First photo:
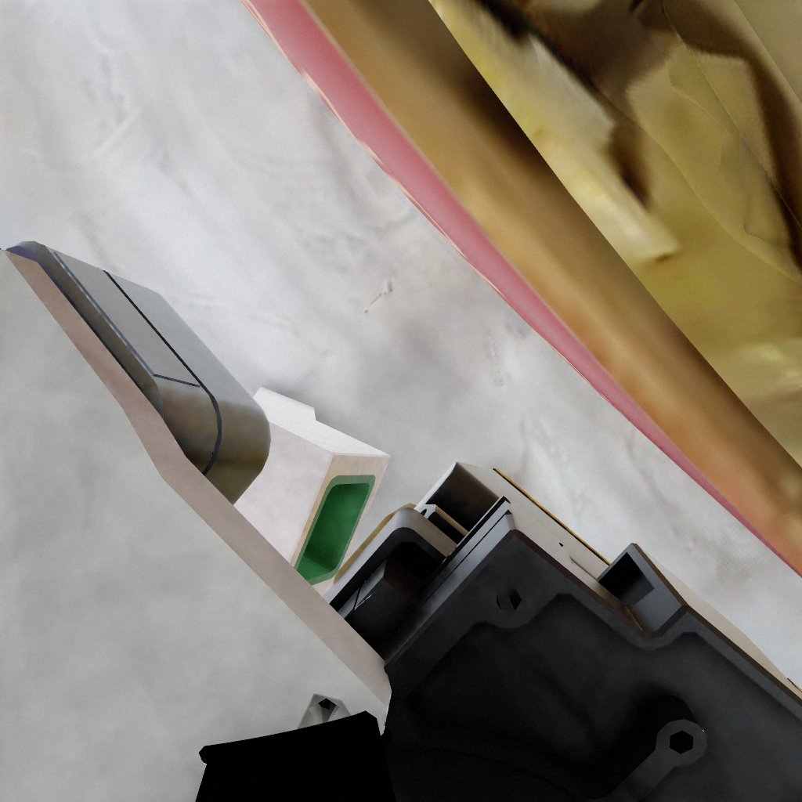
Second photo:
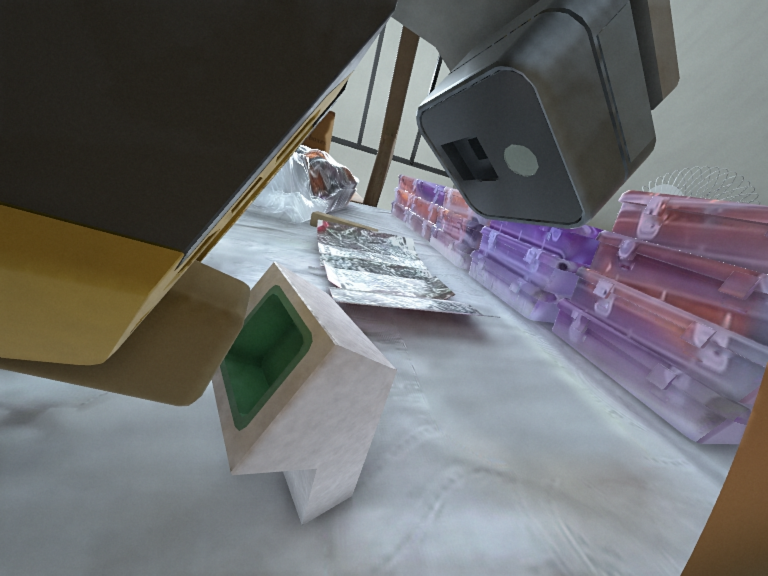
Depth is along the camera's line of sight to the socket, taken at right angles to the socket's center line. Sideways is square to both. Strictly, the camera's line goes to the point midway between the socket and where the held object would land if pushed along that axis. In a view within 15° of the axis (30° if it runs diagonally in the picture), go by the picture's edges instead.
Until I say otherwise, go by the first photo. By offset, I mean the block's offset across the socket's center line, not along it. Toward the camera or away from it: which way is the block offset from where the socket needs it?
Toward
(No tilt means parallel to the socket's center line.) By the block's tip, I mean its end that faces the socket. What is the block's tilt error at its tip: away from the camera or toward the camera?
The tip is off by 14° toward the camera.
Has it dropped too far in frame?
No
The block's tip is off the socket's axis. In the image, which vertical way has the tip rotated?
Up
